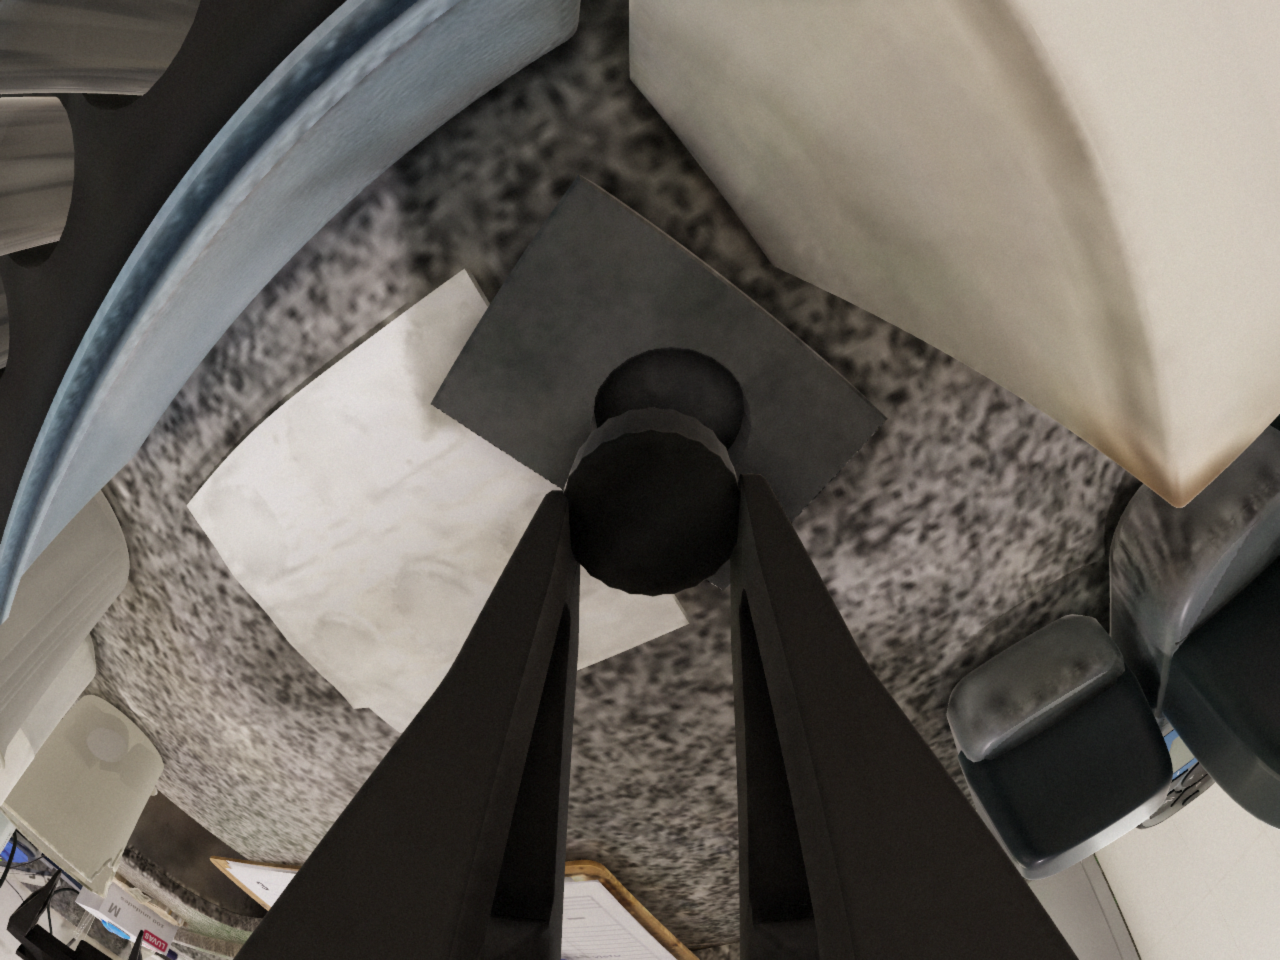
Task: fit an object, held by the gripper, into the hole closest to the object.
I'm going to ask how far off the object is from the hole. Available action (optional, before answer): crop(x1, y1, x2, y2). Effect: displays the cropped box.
crop(400, 270, 760, 630)
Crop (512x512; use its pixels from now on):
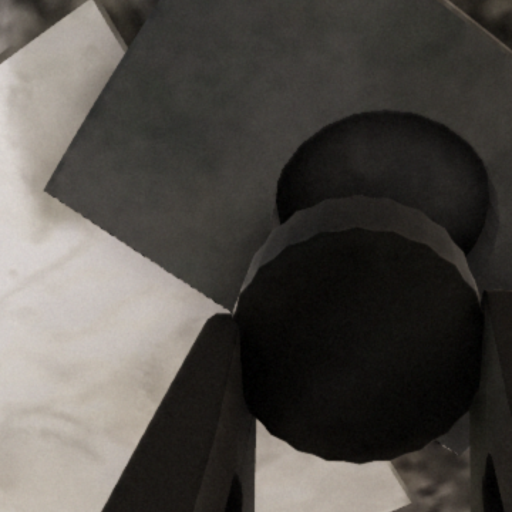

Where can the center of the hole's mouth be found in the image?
(385, 222)

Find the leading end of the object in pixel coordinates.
(359, 304)

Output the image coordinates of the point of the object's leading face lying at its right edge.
(475, 298)

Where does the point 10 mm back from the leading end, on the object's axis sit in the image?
(359, 344)

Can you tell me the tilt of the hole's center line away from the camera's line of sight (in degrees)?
21

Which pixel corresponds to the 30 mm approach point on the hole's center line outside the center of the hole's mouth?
(397, 348)

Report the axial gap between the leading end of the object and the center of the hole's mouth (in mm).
11

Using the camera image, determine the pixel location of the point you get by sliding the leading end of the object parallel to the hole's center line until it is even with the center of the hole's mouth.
(358, 264)

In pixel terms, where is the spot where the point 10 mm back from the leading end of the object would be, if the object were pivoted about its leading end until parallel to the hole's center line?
(360, 350)

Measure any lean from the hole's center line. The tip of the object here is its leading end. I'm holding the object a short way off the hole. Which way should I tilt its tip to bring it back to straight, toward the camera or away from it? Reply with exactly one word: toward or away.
toward

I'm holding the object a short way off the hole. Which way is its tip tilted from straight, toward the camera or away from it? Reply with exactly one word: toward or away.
away

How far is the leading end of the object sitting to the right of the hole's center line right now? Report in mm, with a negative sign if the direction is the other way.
-3

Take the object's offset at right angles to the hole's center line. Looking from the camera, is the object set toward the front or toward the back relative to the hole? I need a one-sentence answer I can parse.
It is set toward the back.

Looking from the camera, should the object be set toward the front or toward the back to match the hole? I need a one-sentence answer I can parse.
It should be set toward the front.

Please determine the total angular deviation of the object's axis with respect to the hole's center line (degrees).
4
